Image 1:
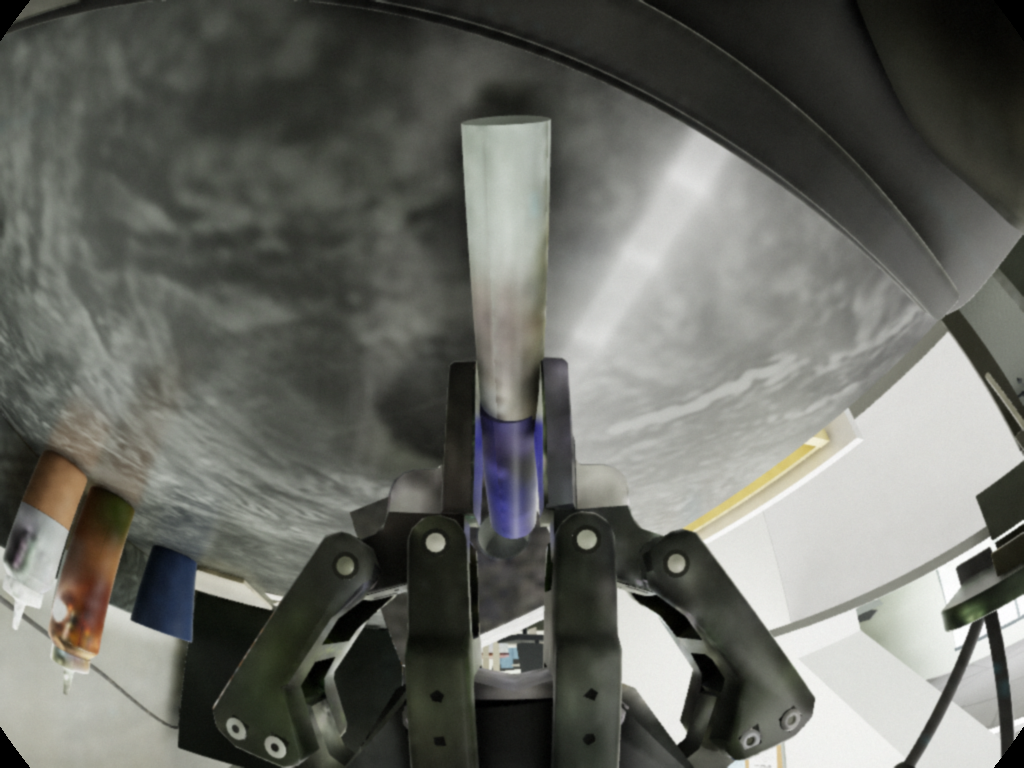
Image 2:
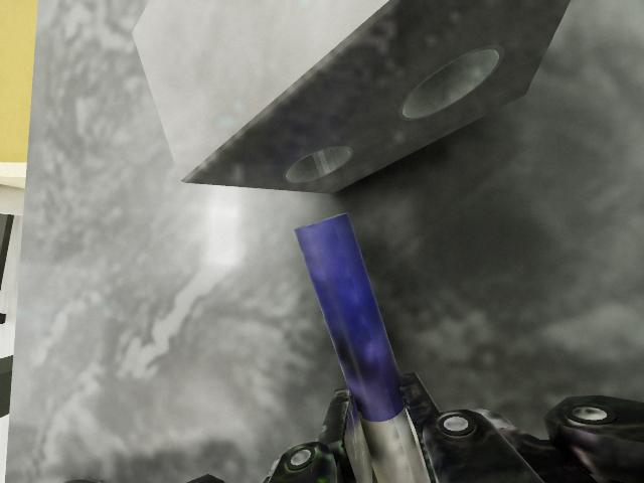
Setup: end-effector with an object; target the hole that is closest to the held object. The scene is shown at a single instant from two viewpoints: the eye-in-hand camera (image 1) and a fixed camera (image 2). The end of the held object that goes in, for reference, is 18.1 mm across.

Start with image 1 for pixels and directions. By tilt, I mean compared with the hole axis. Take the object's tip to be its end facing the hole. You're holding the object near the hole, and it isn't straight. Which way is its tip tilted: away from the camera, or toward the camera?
toward

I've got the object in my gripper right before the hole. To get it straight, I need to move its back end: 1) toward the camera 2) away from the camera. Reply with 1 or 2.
1

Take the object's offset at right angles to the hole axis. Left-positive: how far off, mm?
-5 mm

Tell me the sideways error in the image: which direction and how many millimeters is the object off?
Right, 5 mm

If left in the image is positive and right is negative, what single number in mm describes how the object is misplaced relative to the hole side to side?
-5 mm

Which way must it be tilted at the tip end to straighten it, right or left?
right
